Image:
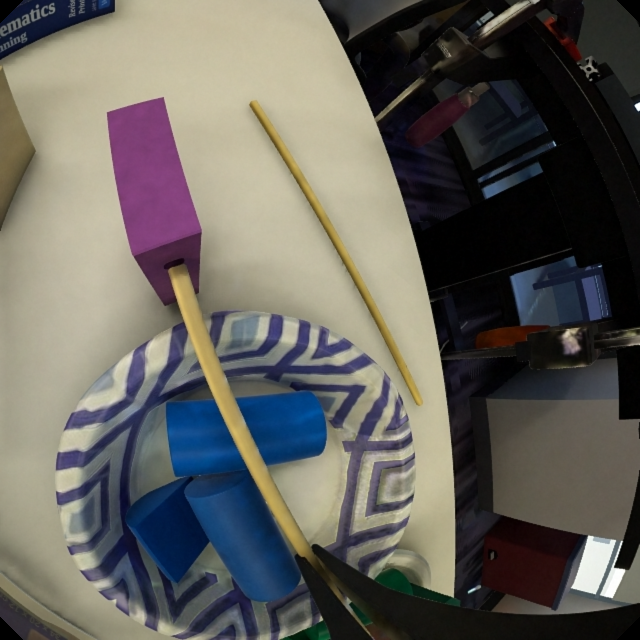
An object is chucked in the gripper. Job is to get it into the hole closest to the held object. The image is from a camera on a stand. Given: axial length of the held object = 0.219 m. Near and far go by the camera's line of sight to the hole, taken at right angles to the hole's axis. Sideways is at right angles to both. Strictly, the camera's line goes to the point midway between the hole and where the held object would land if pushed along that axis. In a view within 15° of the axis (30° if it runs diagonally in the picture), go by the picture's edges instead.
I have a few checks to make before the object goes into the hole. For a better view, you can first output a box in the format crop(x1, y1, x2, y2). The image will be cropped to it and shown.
crop(120, 230, 250, 360)
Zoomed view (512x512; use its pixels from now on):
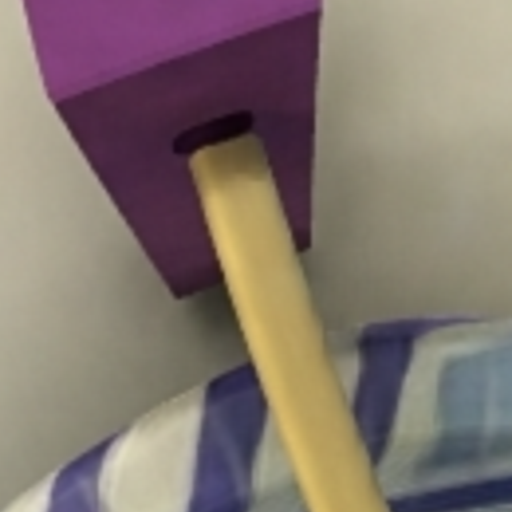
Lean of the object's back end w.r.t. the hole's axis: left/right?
Left
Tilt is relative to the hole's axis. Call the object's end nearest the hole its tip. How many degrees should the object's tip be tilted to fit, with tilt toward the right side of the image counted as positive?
-2°
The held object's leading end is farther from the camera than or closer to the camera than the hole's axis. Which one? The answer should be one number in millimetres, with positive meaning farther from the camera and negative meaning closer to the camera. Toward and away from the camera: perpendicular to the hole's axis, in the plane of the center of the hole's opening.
-3.8
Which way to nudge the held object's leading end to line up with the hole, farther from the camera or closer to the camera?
Farther
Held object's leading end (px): [224, 148]
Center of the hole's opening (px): [213, 133]
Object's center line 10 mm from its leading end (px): [268, 289]
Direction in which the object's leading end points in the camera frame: [-0.33, -0.94, -0.09]
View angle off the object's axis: 77 degrees
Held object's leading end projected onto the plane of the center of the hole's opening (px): [213, 115]
